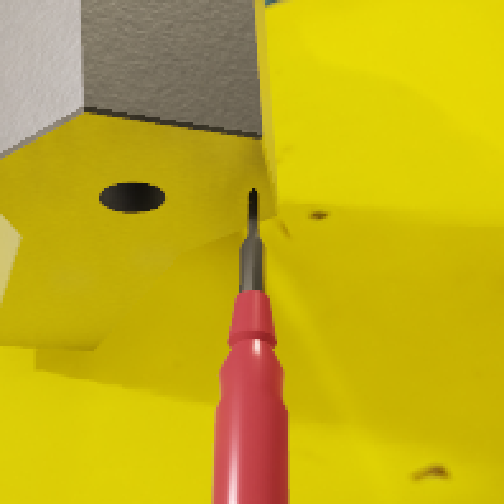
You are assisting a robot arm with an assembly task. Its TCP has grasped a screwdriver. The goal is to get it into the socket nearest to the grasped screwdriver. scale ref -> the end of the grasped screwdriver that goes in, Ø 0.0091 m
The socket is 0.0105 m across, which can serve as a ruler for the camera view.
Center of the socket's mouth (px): (132, 198)
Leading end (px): (253, 187)
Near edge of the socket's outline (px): (129, 182)
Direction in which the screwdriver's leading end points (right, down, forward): [0.02, -0.91, 0.41]
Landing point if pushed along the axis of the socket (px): (253, 177)
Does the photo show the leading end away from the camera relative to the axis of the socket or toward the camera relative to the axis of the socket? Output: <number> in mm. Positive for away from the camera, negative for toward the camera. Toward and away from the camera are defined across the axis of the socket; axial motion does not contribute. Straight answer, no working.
-5
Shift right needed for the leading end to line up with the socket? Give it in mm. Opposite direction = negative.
-19
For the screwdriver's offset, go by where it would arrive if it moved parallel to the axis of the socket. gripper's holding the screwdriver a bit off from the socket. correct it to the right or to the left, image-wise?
to the left
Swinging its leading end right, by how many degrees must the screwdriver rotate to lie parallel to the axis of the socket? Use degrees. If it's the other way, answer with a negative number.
-4
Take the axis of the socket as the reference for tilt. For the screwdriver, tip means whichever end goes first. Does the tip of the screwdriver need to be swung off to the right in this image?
No.
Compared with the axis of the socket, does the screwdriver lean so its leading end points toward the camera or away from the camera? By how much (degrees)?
Away, 12°
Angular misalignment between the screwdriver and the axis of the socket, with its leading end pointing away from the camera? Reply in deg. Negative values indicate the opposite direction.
12
